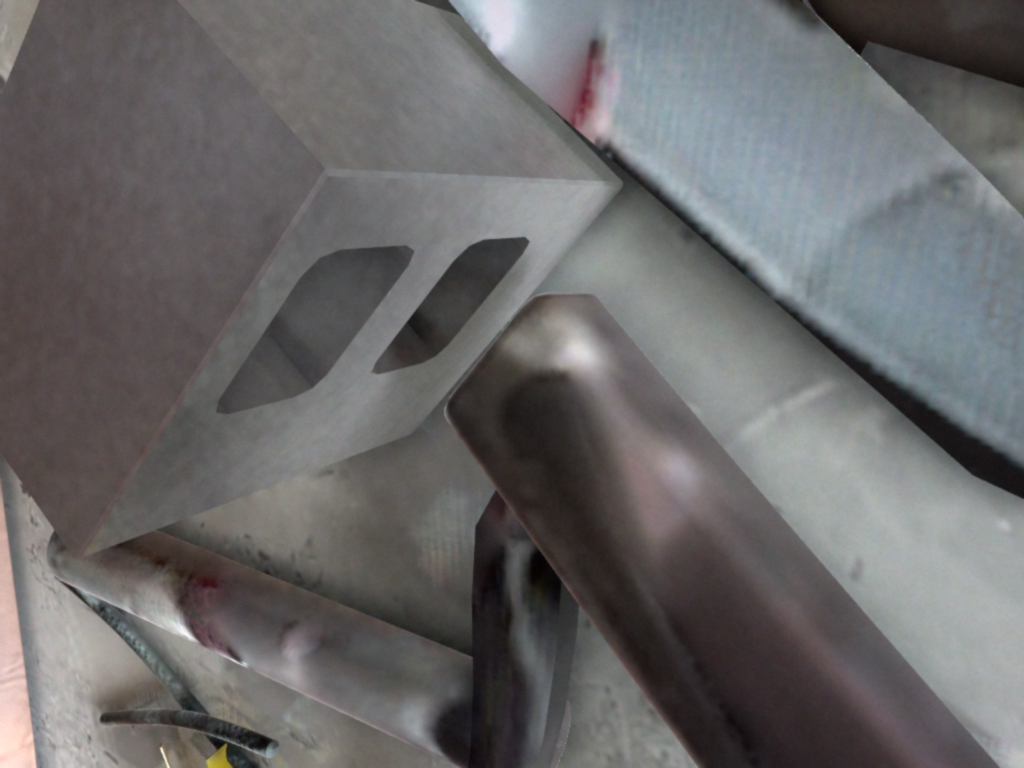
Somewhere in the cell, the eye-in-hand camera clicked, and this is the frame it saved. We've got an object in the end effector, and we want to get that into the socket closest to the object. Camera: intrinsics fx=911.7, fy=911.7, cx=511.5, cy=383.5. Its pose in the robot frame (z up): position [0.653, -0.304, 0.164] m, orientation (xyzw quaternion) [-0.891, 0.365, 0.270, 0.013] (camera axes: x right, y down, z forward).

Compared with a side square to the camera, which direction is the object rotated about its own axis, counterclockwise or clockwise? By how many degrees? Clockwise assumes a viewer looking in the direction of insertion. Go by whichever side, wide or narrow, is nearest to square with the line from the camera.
Counterclockwise, 28.3°
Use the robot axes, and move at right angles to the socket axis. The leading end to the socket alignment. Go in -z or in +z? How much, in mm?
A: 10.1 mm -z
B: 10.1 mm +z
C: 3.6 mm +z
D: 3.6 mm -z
C
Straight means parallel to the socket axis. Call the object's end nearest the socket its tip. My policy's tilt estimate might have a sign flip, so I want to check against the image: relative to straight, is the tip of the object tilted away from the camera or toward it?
The tip is tilted away from the camera.
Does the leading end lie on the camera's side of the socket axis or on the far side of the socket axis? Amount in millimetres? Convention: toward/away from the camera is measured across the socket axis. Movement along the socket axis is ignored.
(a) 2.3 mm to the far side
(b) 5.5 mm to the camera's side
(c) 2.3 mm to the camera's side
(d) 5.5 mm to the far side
a
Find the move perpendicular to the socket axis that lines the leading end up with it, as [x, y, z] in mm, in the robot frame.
[-2.0, 0.0, 3.6]
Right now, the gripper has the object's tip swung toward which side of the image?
Right
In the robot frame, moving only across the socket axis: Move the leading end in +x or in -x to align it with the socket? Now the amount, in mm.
-x, 2.0 mm
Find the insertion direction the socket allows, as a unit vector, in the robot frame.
[0.00, 1.00, 0.00]
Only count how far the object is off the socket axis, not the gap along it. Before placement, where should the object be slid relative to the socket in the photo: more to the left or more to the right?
It should be slid more to the left.
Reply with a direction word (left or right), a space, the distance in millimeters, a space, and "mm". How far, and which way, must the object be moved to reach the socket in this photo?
left 3.4 mm
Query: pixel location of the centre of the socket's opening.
(451, 306)
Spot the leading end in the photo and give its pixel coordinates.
(515, 349)
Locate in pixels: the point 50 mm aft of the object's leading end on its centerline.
(703, 581)
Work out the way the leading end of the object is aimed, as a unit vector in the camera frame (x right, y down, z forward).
[-0.59, -0.74, 0.34]
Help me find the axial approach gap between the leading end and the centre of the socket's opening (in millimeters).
12.8 mm
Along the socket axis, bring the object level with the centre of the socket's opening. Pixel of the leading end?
(468, 296)
